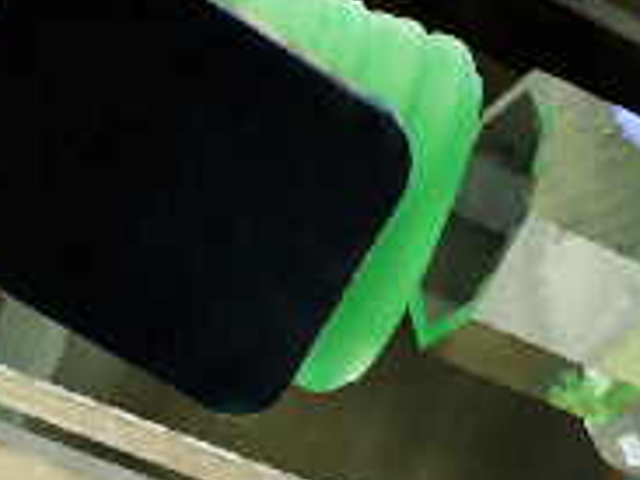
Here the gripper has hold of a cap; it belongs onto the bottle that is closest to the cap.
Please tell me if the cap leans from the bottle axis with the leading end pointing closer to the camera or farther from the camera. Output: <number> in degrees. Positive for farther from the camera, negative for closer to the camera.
-6
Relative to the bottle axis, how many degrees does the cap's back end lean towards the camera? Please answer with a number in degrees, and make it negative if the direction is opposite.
-6
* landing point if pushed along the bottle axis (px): (451, 244)
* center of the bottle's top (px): (477, 209)
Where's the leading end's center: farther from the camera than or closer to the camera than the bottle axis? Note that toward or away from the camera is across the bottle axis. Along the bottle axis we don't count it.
farther
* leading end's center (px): (411, 227)
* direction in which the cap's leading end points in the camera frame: [0.91, 0.36, 0.20]
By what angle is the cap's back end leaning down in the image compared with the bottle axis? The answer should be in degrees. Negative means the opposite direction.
1
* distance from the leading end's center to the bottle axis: 3.8 mm
